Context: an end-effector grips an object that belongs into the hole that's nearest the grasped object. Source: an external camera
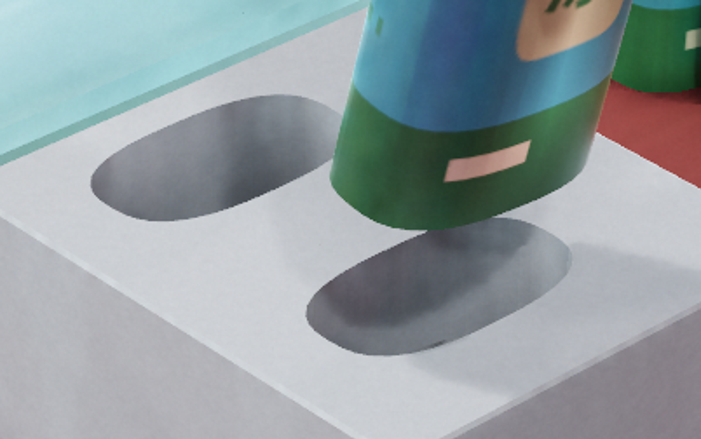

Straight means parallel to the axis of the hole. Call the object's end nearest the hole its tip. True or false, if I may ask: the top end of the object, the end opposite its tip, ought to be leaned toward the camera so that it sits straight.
False

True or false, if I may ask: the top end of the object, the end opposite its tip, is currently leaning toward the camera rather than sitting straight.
True

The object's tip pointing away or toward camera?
away

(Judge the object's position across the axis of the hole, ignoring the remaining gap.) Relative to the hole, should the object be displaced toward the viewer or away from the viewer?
Away from the viewer

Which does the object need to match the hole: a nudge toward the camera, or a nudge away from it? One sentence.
It needs a nudge away from the camera.

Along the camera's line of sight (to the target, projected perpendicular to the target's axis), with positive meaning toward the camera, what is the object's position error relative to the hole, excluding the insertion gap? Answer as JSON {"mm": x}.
{"mm": 1.9}

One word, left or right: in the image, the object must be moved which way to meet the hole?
left

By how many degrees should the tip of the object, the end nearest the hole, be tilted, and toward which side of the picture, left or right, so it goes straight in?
10.0° to the right

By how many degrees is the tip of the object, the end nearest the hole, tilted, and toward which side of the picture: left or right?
10.0° to the left
